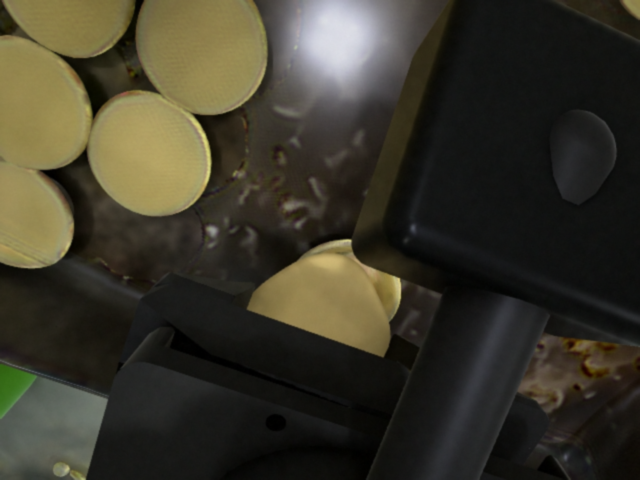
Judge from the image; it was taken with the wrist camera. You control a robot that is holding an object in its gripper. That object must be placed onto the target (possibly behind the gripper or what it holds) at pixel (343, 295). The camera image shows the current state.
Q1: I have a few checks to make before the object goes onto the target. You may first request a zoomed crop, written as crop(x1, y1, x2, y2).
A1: crop(220, 150, 490, 420)
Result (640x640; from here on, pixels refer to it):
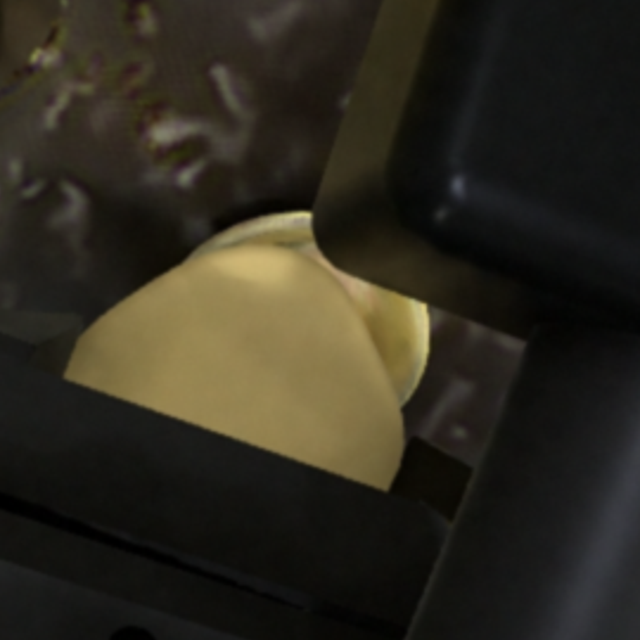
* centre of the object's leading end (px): [237, 408]
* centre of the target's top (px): [292, 344]
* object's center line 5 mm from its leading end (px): [236, 421]
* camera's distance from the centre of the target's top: 18.7 cm
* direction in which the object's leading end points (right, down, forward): [0.01, -0.29, 0.96]
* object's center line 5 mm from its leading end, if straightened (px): [236, 422]
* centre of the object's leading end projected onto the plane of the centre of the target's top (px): [237, 395]
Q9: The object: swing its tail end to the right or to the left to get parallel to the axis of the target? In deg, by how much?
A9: left, 0.6°
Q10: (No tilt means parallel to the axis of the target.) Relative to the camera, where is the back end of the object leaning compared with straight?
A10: Toward the camera
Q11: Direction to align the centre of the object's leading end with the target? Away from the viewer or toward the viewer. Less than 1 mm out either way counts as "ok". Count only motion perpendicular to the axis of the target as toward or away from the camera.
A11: toward
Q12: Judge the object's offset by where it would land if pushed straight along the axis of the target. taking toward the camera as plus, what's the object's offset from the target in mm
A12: -11 mm
